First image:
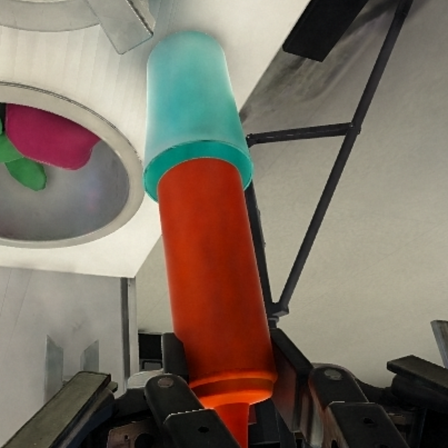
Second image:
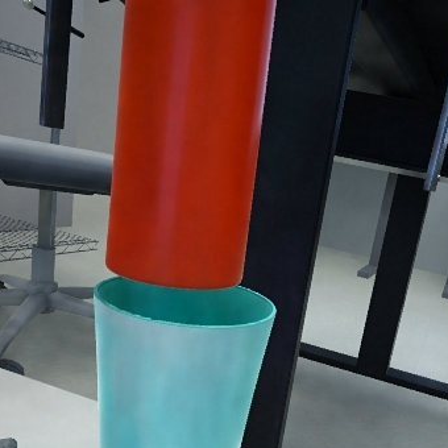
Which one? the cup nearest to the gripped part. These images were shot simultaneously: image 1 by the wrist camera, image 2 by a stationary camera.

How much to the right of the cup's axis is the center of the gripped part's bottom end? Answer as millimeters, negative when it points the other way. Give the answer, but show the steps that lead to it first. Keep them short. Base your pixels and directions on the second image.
Leading end at (175, 274), cup at (189, 296)
Gap along the axis ≈ 5.8 mm
Pushed straight in, it lands at (173, 294)
Its miss has a component of 16.3 px left
Scale that way ≈ 3.78 px/mm
Offset = 16.3 / 3.78 = 4.3 mm
Answer: -4.3
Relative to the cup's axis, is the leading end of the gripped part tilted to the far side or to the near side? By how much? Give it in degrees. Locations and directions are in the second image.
Near side, 2°
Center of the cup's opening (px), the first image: (197, 179)
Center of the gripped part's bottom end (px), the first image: (198, 184)
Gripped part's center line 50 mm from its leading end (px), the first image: (214, 291)
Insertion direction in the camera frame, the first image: [-0.05, -0.93, 0.36]
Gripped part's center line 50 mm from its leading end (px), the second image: (196, 78)
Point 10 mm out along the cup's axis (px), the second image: (194, 261)
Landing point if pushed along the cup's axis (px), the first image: (197, 173)
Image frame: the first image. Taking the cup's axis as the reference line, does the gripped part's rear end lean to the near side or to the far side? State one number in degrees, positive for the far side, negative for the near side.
0
